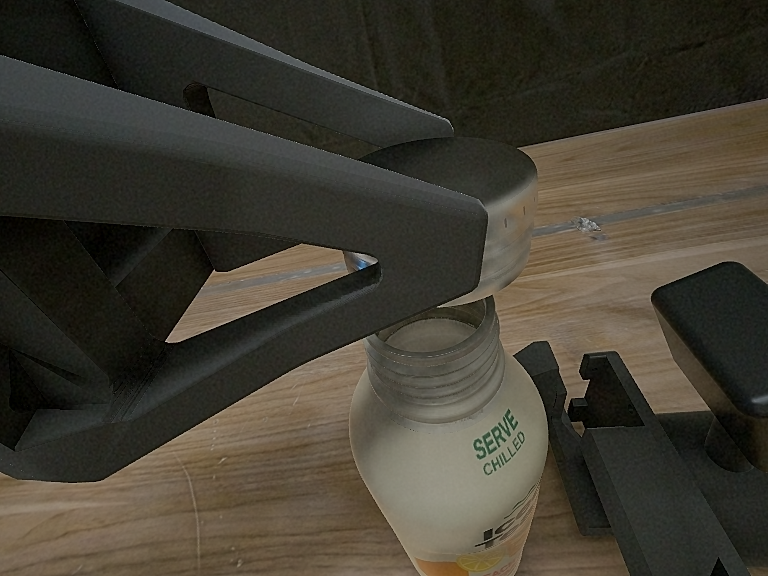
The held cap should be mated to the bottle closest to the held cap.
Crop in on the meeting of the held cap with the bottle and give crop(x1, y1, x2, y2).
crop(300, 140, 620, 460)
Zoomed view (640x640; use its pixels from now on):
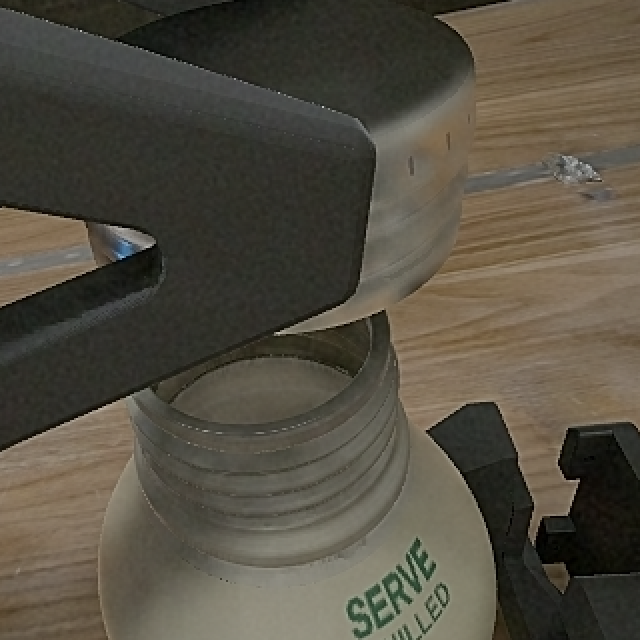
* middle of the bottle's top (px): [249, 328]

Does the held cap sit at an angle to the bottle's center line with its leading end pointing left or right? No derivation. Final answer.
left

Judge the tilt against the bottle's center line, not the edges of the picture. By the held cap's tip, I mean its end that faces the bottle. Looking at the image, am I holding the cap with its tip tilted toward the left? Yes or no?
Yes
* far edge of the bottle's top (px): [240, 247]
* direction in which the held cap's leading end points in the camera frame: [0.14, 0.76, 0.64]
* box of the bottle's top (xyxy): [118, 246, 391, 437]
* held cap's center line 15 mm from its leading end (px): [259, 78]
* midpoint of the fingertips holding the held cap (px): [328, 101]
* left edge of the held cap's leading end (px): [92, 230]
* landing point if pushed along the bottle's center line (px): [279, 320]
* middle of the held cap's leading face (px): [266, 211]

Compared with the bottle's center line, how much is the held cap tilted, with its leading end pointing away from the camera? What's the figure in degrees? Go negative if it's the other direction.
0

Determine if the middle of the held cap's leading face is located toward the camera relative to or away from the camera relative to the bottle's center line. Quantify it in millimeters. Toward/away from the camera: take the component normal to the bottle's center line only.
away, 1 mm

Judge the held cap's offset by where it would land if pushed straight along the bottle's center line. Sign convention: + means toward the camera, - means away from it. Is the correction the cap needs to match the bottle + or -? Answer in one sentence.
The correction is +.
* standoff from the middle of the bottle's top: 16 mm
